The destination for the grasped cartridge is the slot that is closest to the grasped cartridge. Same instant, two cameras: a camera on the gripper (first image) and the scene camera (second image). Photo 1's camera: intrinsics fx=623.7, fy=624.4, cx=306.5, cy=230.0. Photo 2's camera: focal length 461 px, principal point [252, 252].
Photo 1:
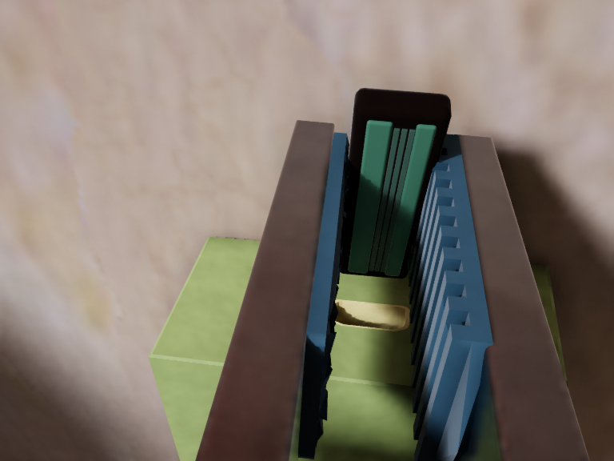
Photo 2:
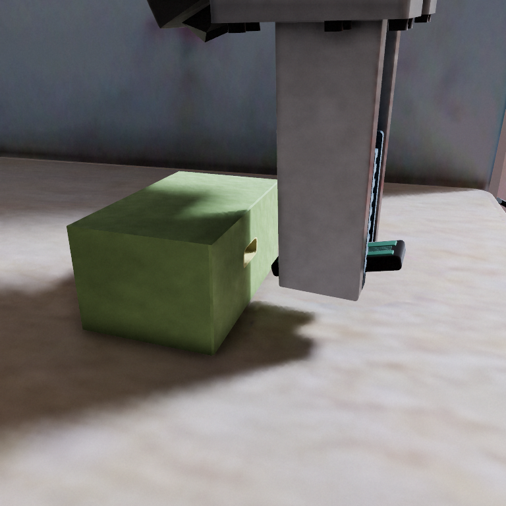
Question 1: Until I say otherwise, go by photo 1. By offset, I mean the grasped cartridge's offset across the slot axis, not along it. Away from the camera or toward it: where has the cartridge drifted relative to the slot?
Away from it
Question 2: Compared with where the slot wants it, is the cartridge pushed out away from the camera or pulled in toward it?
Pushed out
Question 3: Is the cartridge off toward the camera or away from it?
away
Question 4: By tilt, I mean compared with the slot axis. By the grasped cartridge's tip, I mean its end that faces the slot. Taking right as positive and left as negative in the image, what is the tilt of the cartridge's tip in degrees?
-5°
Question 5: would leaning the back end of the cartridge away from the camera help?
yes
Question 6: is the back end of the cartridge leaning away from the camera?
no
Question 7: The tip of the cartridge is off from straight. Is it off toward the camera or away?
away
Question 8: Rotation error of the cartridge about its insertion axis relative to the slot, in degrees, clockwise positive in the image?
-5
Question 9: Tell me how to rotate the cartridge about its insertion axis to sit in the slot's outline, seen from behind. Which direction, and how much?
Clockwise, 5 degrees
